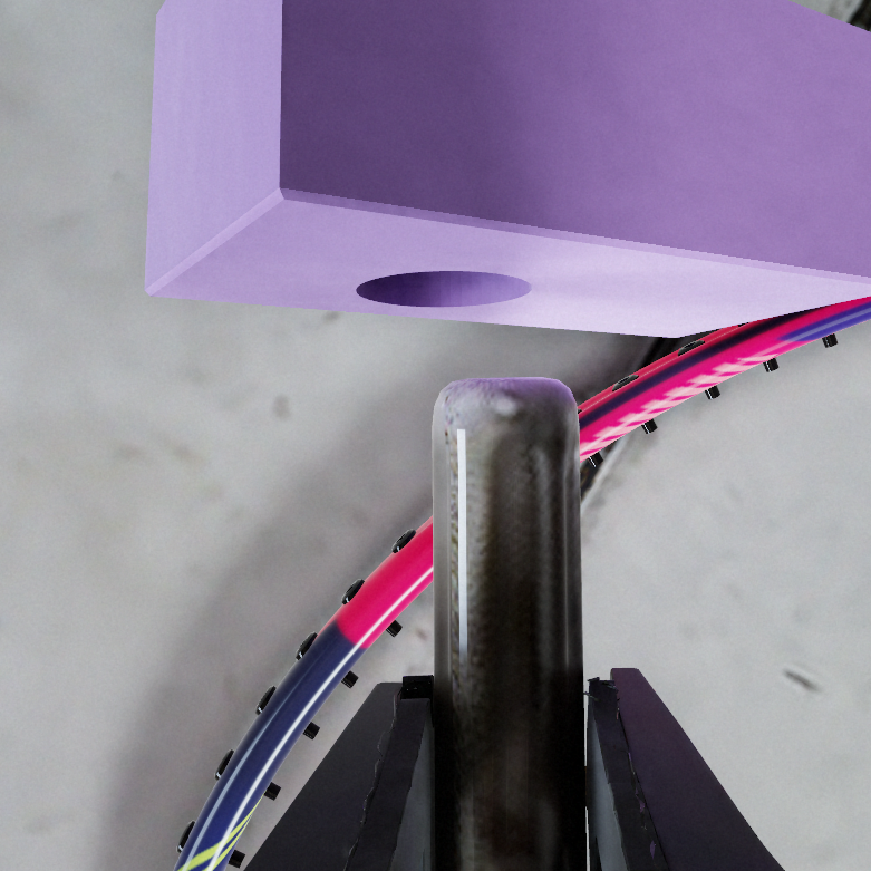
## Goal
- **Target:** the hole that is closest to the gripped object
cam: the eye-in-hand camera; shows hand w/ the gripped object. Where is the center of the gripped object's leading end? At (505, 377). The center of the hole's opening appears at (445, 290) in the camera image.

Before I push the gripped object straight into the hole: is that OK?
No. Tilt the gripped object's back end 7.1° towards the camera, pivoting on its leading end. Shift the gripped object 0.0055 m left and 0.0047 m away from the camera. Then guide it straight in.
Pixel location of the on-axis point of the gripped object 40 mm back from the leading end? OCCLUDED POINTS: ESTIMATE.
(511, 830)
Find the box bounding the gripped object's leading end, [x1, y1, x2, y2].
[438, 376, 571, 379]
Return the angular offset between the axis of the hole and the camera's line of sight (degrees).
78.2°
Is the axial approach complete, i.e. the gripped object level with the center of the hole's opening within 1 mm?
No
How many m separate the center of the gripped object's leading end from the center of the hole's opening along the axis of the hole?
0.0093 m
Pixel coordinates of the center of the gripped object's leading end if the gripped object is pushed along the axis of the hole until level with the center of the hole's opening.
(502, 279)
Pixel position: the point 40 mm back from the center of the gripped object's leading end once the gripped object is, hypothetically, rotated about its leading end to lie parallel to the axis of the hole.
(519, 854)
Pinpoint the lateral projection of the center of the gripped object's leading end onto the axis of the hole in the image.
(446, 385)
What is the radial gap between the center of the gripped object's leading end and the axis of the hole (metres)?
0.0072 m
